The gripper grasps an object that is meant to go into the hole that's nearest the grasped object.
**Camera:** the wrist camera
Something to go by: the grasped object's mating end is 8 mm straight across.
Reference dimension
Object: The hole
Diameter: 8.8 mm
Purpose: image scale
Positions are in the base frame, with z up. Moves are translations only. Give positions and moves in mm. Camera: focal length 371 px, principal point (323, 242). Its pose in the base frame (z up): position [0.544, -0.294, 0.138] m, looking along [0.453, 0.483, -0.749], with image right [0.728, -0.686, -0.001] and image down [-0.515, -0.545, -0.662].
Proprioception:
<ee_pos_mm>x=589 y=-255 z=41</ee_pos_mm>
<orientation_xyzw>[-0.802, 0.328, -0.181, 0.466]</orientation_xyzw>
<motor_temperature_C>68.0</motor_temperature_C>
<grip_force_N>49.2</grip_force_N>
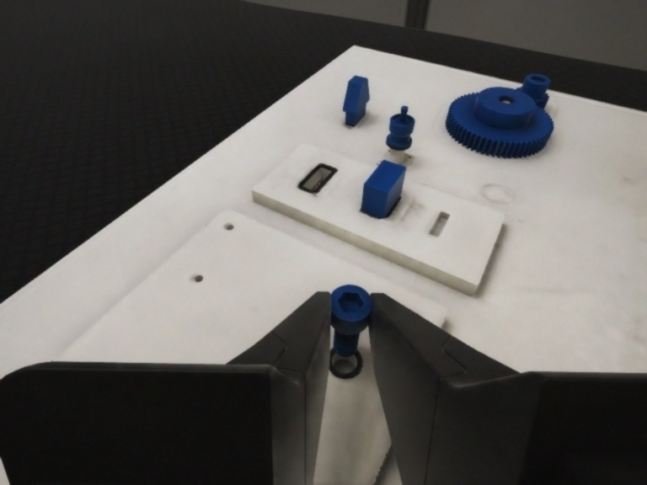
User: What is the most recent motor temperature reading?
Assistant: 68.0 C
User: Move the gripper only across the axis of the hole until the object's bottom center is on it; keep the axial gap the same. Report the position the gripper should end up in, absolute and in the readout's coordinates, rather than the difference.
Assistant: x=587 y=-257 z=41
